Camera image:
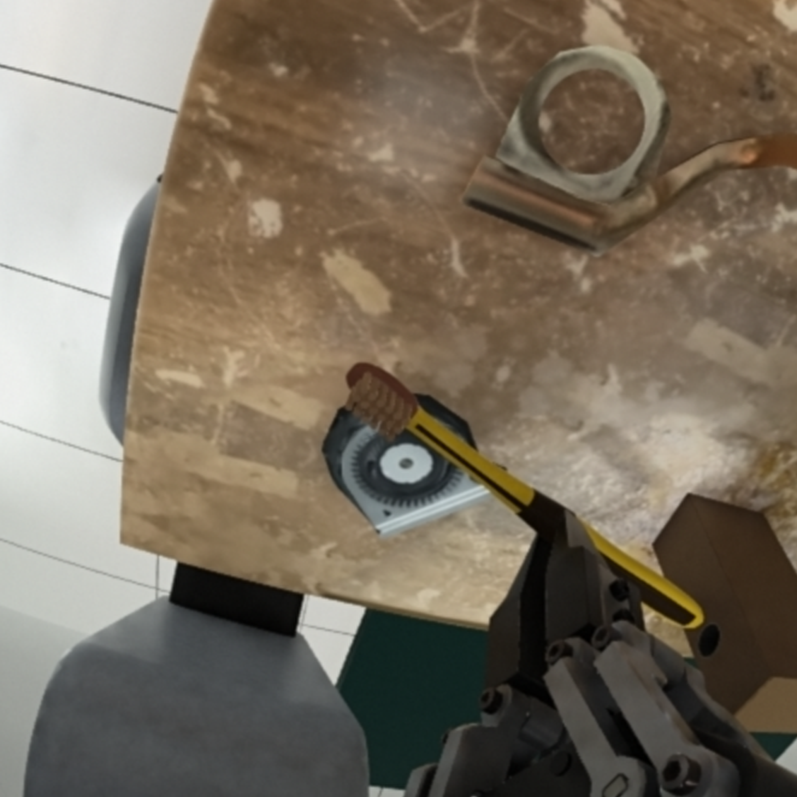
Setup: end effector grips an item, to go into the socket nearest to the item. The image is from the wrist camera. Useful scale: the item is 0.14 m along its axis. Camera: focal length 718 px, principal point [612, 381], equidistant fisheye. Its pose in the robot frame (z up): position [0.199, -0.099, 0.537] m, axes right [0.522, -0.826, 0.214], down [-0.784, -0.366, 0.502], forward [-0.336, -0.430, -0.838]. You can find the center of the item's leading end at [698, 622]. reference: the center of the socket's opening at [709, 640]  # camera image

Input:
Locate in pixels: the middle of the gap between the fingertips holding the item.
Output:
[559, 519]
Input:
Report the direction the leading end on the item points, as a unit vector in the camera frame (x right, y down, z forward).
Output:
[0.67, 0.60, 0.44]
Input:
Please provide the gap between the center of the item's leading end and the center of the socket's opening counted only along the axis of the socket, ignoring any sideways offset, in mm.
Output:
12.0 mm
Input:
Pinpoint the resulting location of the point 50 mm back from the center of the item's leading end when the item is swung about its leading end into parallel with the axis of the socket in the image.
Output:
[565, 597]
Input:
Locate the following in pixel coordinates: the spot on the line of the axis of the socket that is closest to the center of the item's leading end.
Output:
[681, 636]
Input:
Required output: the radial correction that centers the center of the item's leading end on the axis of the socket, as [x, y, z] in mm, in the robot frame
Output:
[-10.0, -0.7, -2.1]
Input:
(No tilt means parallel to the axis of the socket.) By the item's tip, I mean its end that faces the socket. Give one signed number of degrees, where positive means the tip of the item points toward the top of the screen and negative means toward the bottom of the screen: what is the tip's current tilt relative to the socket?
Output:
-17
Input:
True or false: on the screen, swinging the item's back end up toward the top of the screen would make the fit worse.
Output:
True
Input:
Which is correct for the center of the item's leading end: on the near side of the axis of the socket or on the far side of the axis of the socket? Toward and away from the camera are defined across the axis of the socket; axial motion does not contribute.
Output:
near side
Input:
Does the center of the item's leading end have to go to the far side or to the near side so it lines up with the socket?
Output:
far side
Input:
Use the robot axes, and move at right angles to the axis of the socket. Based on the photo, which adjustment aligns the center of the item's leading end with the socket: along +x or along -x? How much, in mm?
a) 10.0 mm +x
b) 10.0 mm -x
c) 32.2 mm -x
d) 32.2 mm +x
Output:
b
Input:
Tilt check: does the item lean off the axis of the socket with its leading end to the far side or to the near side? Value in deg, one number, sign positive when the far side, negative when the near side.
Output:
11
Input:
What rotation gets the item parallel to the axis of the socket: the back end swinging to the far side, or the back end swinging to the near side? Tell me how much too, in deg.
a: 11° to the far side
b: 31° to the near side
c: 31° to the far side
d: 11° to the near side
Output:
a
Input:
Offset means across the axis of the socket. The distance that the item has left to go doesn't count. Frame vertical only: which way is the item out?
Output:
Toward the top
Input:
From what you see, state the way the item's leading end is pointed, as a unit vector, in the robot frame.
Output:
[-0.27, -0.96, 0.08]
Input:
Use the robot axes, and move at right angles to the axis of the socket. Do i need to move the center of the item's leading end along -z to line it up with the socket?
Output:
yes
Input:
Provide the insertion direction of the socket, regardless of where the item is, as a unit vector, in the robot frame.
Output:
[0.07, -1.00, 0.00]
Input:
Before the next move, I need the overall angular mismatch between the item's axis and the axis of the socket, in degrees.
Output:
20°
